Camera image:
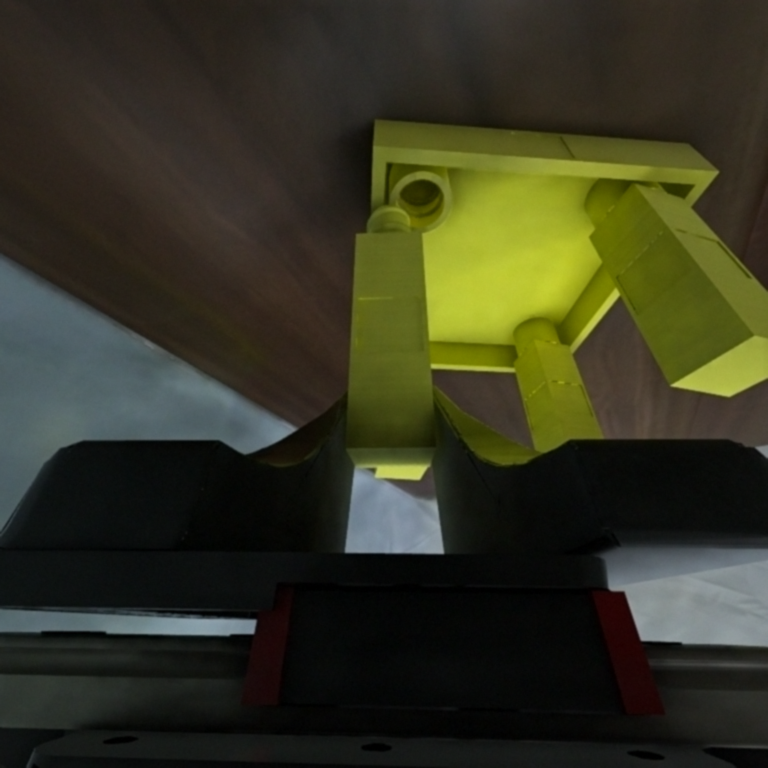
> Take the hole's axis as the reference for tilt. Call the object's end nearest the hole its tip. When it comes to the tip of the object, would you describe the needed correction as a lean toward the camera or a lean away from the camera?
Away
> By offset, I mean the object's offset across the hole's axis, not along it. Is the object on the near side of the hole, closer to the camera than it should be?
No
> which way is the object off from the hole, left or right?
left
